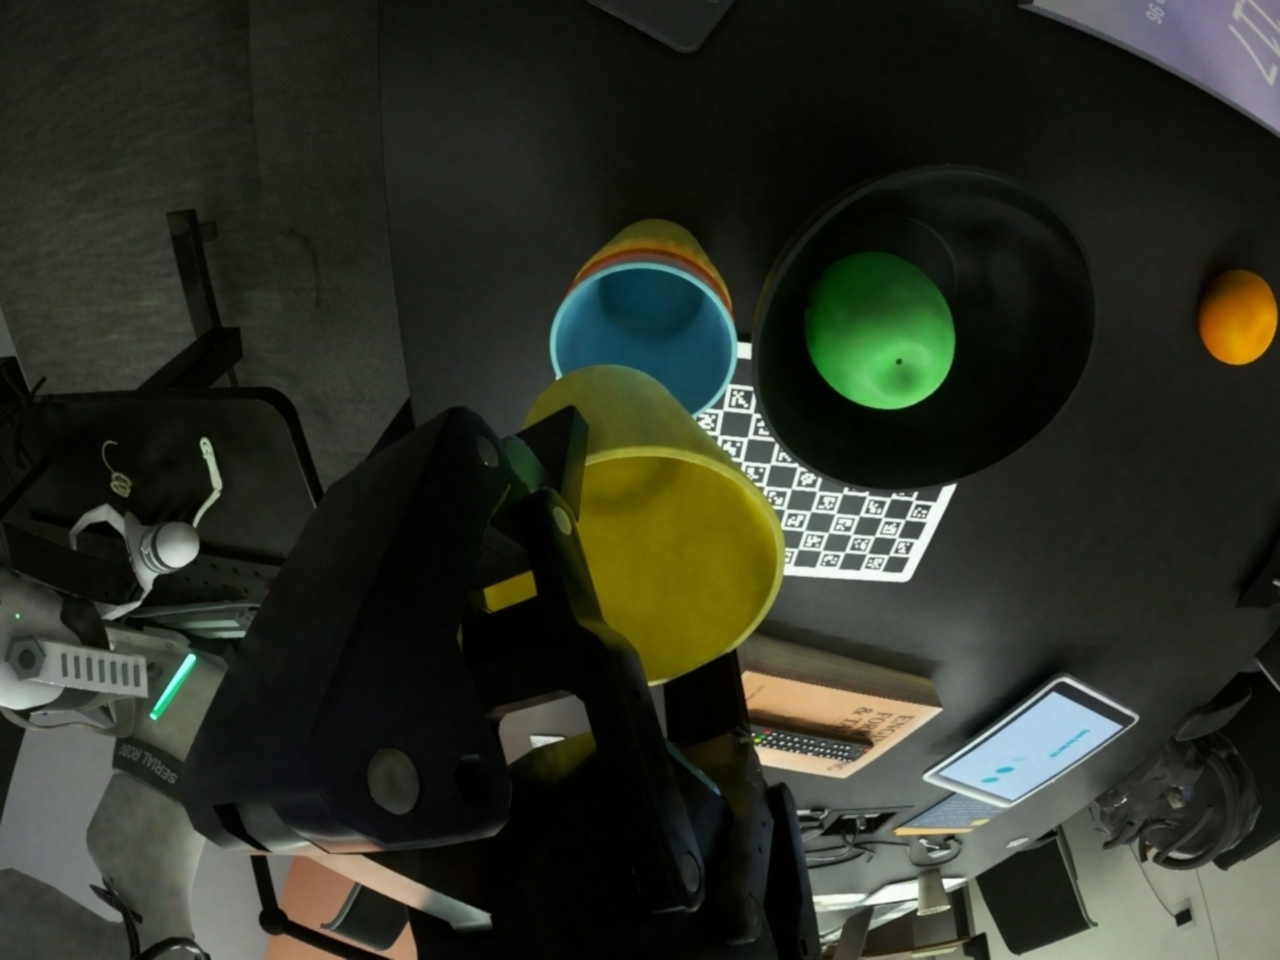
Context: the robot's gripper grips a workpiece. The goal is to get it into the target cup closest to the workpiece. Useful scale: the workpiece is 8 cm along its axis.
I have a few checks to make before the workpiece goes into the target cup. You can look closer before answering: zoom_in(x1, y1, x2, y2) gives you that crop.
zoom_in(270, 130, 930, 790)
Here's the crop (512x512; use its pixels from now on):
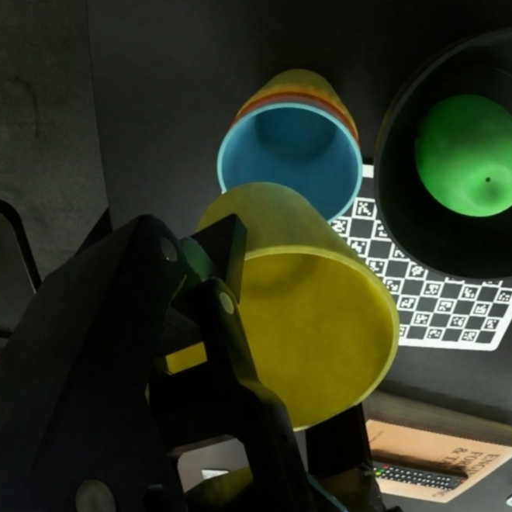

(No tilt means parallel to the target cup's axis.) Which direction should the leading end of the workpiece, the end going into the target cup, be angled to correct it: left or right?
right

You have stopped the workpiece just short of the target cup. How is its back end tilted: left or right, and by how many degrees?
Right, 10.3°

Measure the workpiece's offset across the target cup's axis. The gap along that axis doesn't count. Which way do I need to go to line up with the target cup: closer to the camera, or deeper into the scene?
Closer to the camera.

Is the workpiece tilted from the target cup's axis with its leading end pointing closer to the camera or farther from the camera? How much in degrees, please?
Farther, 9.1°

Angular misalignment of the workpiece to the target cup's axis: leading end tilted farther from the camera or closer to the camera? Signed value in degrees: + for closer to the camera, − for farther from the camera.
-9.1

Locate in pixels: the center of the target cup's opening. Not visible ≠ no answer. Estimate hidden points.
(289, 172)

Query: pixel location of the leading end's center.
(259, 240)

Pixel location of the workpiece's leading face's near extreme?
(266, 181)

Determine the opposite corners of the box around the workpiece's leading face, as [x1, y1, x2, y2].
[196, 181, 320, 292]

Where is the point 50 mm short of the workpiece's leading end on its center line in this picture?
(271, 301)

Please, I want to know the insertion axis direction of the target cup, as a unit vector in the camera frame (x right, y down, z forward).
[0.06, -0.62, 0.78]

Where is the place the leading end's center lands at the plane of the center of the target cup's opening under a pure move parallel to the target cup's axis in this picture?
(268, 190)

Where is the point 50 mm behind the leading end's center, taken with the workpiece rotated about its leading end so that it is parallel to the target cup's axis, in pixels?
(244, 315)
